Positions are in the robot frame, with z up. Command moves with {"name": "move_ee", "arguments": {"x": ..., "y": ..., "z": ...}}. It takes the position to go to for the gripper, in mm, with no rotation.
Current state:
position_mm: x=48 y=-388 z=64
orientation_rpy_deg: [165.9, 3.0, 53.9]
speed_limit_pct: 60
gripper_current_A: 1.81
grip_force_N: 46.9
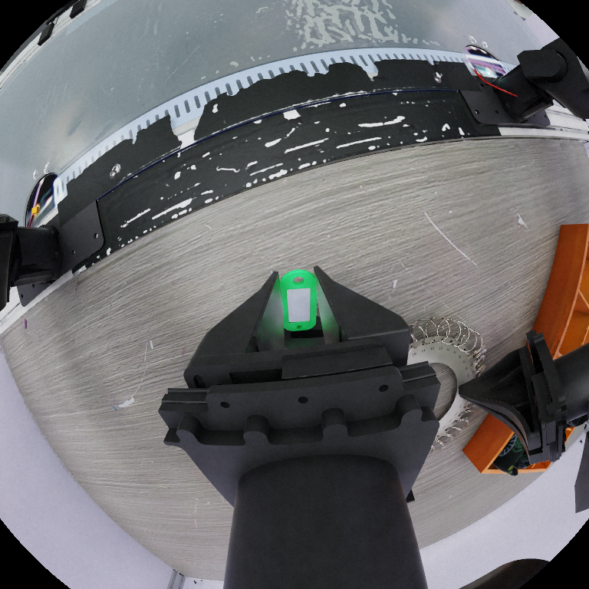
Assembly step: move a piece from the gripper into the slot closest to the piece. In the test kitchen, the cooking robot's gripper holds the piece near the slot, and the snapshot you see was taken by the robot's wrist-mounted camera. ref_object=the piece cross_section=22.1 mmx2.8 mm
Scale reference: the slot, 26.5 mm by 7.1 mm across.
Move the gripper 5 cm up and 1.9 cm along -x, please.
{"name": "move_ee", "arguments": {"x": 29, "y": -388, "z": 114}}
